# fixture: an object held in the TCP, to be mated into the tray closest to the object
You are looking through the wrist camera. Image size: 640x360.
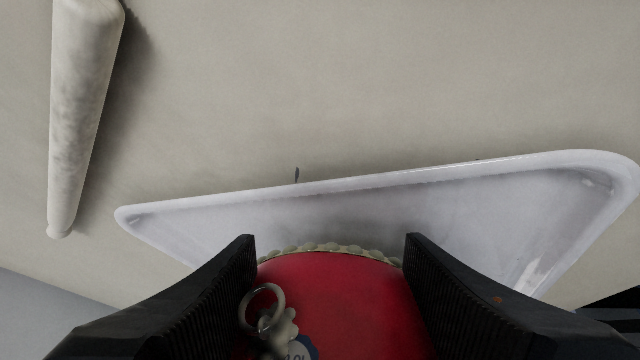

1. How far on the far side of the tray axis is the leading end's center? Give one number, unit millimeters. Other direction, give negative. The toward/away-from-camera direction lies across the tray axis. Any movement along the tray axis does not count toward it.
-0.7
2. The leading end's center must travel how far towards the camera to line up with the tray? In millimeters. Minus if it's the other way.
-0.7
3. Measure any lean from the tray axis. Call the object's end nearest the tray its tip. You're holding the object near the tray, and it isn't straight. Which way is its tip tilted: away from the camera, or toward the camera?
away
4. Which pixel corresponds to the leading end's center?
[336, 287]
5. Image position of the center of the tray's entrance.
[339, 272]
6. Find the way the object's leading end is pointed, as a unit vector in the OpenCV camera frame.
[0.12, -0.66, 0.74]
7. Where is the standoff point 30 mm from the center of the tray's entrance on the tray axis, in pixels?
[335, 318]
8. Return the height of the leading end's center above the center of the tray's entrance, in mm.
10.6
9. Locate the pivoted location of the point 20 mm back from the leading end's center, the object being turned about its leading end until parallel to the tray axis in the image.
[333, 319]
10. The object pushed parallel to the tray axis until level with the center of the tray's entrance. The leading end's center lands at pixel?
[337, 271]
